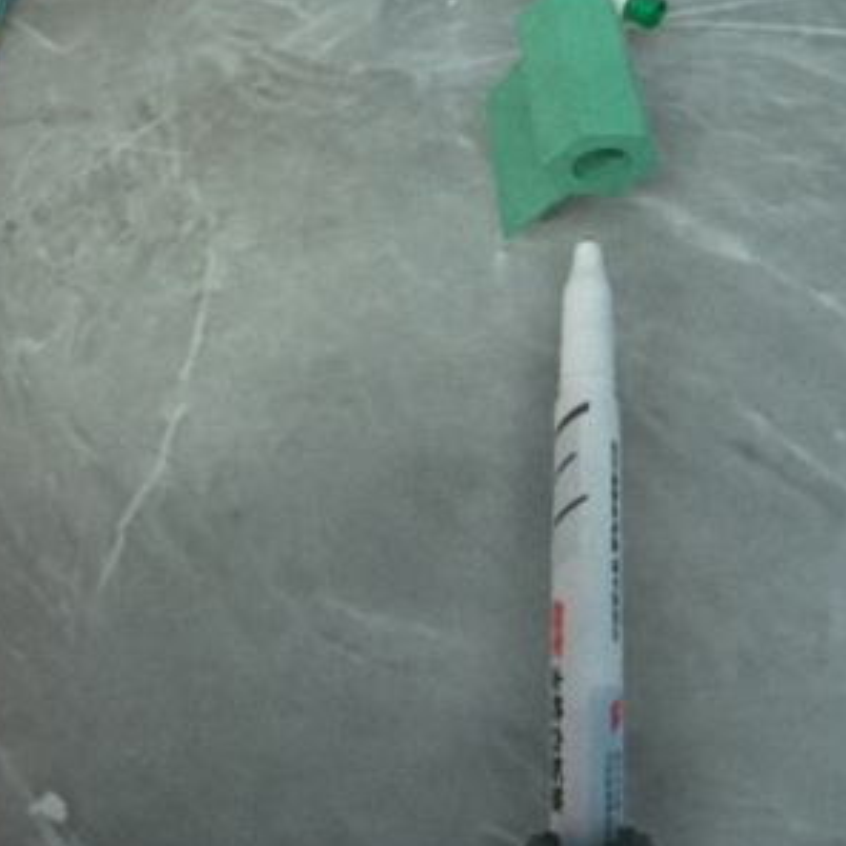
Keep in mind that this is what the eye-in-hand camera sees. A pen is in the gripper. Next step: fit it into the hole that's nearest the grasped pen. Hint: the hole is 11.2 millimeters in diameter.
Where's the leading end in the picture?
[588, 237]
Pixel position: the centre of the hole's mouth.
[601, 165]
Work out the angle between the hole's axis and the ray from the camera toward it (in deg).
56°
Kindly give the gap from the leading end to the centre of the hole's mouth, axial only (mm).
15.7 mm
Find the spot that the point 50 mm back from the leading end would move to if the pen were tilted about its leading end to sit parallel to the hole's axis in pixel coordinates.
[638, 516]
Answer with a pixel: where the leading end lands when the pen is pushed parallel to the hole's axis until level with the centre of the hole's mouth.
[574, 166]
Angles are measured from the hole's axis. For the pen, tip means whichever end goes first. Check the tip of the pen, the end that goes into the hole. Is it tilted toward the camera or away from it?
Away from it
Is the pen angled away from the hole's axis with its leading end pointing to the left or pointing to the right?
Right
